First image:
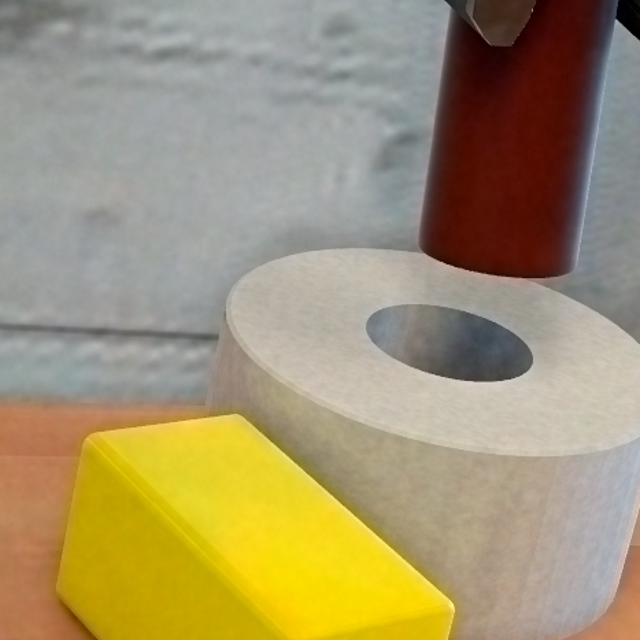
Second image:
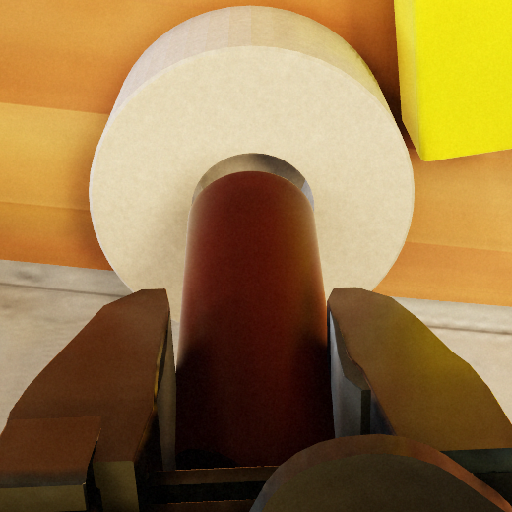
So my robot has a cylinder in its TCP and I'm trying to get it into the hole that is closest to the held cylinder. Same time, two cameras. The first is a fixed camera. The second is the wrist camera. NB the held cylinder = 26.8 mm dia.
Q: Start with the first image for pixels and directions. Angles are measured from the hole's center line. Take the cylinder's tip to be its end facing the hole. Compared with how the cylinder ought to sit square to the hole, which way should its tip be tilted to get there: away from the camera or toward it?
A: Away from the camera

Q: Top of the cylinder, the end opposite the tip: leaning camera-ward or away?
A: Away

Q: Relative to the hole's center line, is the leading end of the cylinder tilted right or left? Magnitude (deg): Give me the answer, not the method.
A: 4.9 deg right

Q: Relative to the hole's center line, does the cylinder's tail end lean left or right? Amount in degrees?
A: 4.9 deg left

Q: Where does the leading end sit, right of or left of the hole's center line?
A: right

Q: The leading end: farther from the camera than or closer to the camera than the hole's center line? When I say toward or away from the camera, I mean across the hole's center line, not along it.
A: closer

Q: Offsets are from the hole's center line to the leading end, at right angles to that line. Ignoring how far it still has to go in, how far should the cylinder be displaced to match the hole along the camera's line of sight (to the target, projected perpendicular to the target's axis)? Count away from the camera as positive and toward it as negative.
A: +5.6 mm

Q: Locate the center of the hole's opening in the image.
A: (449, 342)

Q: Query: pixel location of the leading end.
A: (496, 256)

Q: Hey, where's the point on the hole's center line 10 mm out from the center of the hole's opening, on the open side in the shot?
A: (462, 289)

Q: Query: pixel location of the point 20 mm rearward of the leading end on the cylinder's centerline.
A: (513, 139)

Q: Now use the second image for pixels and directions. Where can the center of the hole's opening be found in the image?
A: (253, 210)

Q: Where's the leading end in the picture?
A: (251, 223)

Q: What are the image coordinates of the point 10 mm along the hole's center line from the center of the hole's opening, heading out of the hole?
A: (253, 230)

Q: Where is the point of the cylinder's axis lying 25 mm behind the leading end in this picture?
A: (253, 302)

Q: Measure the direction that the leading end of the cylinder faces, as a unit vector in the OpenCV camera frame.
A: [-0.04, -0.66, 0.75]

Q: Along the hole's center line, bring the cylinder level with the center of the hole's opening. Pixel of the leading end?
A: (250, 183)

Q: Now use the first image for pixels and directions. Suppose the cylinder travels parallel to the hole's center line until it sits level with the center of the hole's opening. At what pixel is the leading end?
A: (471, 360)

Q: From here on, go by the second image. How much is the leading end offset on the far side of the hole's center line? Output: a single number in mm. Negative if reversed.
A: -7.0

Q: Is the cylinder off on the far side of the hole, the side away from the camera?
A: No

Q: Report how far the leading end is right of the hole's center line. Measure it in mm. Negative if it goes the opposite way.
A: -0.4

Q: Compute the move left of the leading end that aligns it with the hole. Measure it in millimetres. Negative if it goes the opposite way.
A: -0.4

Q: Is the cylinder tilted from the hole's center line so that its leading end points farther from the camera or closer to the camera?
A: closer

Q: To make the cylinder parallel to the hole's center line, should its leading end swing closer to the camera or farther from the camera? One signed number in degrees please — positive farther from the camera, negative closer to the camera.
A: 8.3
